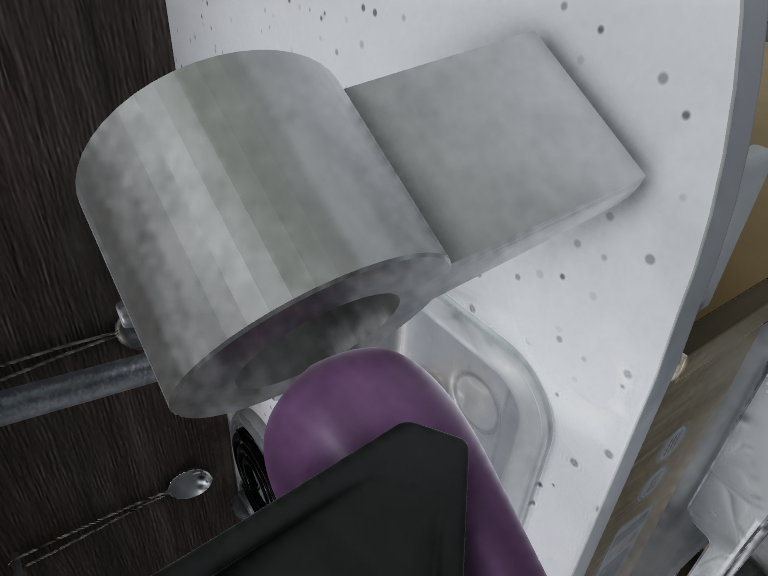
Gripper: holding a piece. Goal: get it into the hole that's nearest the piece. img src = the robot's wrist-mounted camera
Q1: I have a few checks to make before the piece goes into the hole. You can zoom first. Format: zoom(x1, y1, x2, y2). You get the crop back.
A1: zoom(90, 136, 530, 576)
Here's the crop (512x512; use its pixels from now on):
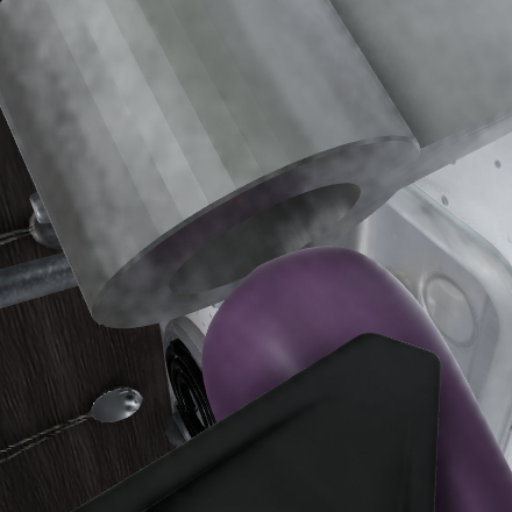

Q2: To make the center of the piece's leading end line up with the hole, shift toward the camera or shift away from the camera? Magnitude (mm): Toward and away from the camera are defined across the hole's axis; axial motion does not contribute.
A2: away, 9.7 mm

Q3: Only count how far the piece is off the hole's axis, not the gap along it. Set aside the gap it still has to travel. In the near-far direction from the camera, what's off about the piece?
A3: It's too near the camera.

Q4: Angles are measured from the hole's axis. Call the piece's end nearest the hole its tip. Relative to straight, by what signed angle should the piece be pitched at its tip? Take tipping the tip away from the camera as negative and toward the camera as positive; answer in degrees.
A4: -1.8°

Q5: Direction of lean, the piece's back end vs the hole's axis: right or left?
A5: right

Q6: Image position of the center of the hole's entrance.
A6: (268, 241)

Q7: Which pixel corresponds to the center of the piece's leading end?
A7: (259, 265)

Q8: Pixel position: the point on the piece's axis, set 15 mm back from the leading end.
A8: (306, 340)

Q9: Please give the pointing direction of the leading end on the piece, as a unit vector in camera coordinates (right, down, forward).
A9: [-0.55, -0.80, 0.23]

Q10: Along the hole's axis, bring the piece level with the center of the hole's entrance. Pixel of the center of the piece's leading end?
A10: (245, 238)

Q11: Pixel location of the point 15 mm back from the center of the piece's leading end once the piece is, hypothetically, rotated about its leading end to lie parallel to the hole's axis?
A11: (300, 344)
